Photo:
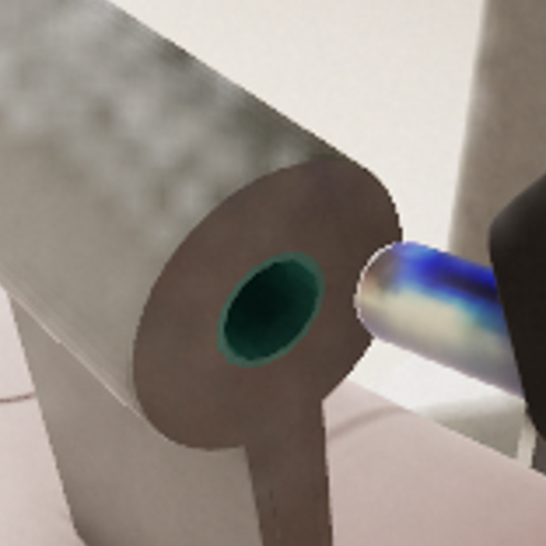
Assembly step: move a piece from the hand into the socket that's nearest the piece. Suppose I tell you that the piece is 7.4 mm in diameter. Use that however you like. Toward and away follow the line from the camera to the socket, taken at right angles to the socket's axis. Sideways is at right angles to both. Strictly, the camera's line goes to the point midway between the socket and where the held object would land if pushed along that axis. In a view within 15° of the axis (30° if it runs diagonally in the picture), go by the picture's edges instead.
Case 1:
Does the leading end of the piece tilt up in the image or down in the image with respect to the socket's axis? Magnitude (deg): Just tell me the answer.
11 deg down
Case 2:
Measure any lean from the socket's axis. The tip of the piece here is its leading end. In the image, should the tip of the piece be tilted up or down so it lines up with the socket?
up
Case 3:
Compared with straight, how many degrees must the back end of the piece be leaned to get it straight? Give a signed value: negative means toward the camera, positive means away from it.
+10°
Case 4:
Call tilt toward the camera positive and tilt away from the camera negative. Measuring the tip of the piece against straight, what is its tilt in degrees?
-10°
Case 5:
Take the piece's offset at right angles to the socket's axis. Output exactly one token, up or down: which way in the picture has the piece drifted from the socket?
up
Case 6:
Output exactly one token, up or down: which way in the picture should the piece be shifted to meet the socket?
down
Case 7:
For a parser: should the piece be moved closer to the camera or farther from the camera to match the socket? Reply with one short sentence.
It should be moved farther from the camera.
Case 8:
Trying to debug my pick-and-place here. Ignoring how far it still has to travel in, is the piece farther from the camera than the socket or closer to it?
Closer
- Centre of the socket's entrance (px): [271, 310]
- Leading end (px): [391, 288]
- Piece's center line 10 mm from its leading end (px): [494, 327]
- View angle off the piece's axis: 45 deg
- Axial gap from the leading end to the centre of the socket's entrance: 11.7 mm
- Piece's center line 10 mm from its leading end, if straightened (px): [492, 360]
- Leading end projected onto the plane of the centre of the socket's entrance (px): [289, 215]
